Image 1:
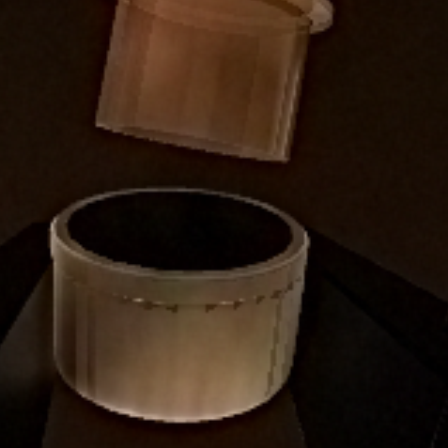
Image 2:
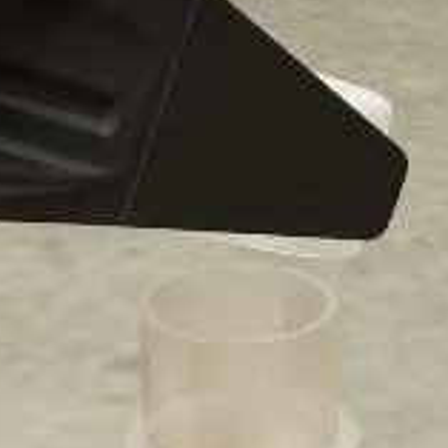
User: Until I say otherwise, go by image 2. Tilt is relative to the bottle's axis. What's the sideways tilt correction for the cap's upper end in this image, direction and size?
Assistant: Left, 14°
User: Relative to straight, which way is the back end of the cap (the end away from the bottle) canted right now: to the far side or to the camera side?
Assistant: Far side
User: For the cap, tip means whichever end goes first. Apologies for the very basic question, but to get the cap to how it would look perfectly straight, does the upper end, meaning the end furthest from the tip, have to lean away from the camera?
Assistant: No
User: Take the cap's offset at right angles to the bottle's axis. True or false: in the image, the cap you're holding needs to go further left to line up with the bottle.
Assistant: False
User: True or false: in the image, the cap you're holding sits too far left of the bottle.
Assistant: True
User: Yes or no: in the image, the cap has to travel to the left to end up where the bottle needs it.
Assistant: No
